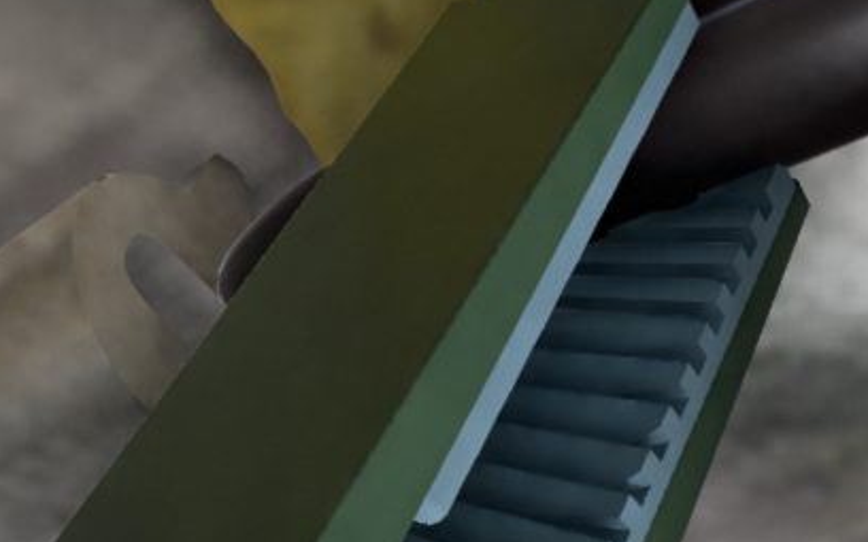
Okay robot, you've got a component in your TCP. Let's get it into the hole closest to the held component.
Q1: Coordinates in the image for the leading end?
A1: (234, 303)
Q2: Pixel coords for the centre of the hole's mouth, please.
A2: (193, 309)
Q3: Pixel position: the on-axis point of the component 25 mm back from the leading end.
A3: (413, 222)
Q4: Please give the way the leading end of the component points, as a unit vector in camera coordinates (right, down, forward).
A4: [-0.79, 0.32, 0.52]
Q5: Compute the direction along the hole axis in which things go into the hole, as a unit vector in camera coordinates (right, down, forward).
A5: [-0.79, 0.41, 0.45]
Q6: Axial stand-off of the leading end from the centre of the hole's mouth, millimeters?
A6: 2.4 mm
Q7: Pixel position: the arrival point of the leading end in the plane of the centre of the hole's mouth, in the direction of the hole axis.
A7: (219, 311)
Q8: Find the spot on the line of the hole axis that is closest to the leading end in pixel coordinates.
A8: (209, 300)
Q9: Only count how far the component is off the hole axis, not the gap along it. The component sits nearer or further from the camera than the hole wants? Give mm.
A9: Further, 4.5 mm.
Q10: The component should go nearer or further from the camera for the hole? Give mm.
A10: Nearer, 4.5 mm.
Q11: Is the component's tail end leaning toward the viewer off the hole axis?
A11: Yes
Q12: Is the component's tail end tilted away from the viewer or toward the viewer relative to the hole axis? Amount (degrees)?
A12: 5 deg toward
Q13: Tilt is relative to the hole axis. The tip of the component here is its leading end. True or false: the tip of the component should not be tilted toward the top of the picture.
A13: True
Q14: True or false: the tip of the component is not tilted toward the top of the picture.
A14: False
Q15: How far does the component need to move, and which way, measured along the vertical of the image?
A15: 1.8 mm toward the top
